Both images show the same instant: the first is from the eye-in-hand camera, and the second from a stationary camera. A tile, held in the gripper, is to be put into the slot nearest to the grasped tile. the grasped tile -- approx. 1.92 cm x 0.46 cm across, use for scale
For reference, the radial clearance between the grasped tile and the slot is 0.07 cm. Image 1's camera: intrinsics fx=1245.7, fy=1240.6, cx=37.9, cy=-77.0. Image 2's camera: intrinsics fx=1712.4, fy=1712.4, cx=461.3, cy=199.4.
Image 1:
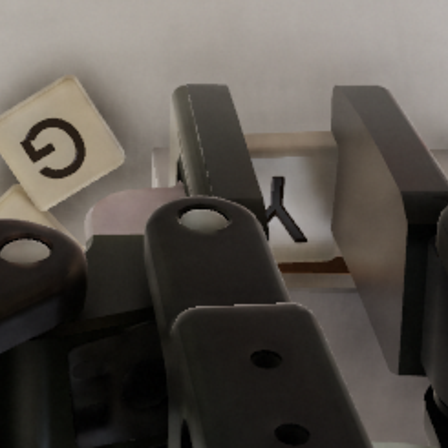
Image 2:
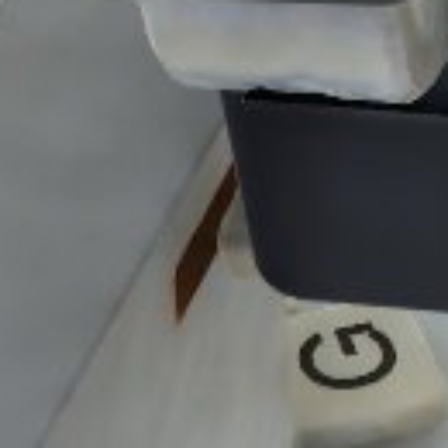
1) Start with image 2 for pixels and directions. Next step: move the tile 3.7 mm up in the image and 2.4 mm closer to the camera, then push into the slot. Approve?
Not yet. That move goes the wrong way. Swing the tile's tail end 11.5 degrees down in the image and 10.9 degrees farther from the camera, pivoting on its leading end. Twist it 5.1 degrees clockwise, as seen from its tail end. Move the tile 3.7 mm down in the image and 2.4 mm closer to the camera. Then push it straight in.
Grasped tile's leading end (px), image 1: [266, 256]
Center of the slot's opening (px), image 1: [295, 264]
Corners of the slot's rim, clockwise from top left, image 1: [221, 255], [364, 257], [373, 273], [225, 271]
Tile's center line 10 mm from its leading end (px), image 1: [271, 197]
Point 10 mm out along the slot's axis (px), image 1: [297, 196]
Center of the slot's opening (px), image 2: [218, 219]
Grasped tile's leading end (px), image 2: [252, 180]
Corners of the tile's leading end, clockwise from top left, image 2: [275, 88], [291, 127], [226, 280], [208, 240]
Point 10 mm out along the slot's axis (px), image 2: [332, 240]
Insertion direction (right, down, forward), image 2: [-0.97, -0.17, 0.14]
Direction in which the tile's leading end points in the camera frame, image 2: [-0.95, 0.04, 0.32]
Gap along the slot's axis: 1.6 mm
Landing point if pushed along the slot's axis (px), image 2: [233, 177]
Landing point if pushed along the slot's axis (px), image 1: [266, 267]

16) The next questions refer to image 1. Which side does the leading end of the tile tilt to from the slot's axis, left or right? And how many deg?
2.8 degrees left

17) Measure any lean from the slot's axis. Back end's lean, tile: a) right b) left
a
